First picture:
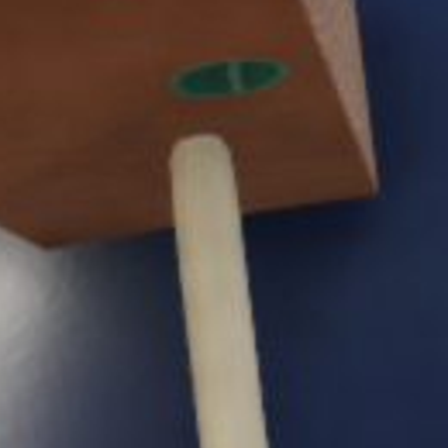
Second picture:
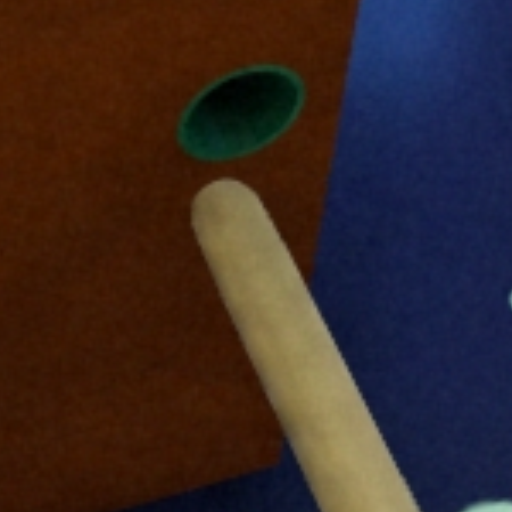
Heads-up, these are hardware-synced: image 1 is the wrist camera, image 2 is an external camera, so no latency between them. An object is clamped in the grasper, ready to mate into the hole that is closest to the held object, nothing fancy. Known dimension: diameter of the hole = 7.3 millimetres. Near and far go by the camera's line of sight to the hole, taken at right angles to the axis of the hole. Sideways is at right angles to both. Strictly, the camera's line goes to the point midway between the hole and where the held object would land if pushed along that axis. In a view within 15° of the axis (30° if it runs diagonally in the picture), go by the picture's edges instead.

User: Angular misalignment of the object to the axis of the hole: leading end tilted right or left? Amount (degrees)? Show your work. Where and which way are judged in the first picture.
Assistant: Leading end at (198, 142)
10 mm back along its center line: (212, 262)
If it were straight, that would be at (213, 262)
The difference has a component of 1.5 px left
At about 13.92 px/mm, that's 1.5 / 13.92 = 0.1 mm
Its rear end leans asin(0.1 / 10) = 1° that way, so its leading end points right
Answer: Right, 1°
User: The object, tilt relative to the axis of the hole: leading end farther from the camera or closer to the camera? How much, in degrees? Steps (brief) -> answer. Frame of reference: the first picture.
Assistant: Leading end at (198, 142)
10 mm back along its center line: (212, 262)
If it were straight, that would be at (213, 262)
The difference has a component of 0.5 px closer to the camera
At about 2.61 px/mm, that's 0.5 / 2.61 = 0.2 mm
Its rear end leans asin(0.2 / 10) = 1° that way, so its leading end points farther from the camera
Answer: Farther, 1°
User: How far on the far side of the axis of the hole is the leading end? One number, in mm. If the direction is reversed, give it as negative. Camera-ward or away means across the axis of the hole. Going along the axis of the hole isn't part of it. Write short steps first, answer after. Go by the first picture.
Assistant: The first picture: leading end at (198, 142), hole at (228, 77)
The second picture: leading end at (218, 197), hole at (241, 114)
Let g be the gap along the axis, d the offset away from the first picture's camera, and s the offset to the right in the first picture
s ≈ -2.7 mm
In the first picture it looks 4.8 mm out along the axis: 0.94 g + 0.33 d = 4.8
In the second picture it looks -3.5 mm across the axis (right is positive): -0.5 d + 0.86 s = -3.5
Solving: g = 4.3 mm, d = 2.4 mm
Answer: 2.4
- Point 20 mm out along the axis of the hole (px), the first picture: (259, 324)
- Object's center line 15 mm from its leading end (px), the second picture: (311, 391)
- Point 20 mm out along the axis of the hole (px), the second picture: (372, 371)
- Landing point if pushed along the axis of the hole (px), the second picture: (193, 146)
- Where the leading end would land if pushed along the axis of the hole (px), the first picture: (192, 92)
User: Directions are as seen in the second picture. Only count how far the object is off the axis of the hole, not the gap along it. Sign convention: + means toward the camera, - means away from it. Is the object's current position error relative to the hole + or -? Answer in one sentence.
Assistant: The error is -.
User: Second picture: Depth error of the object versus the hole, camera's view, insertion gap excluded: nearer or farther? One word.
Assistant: farther
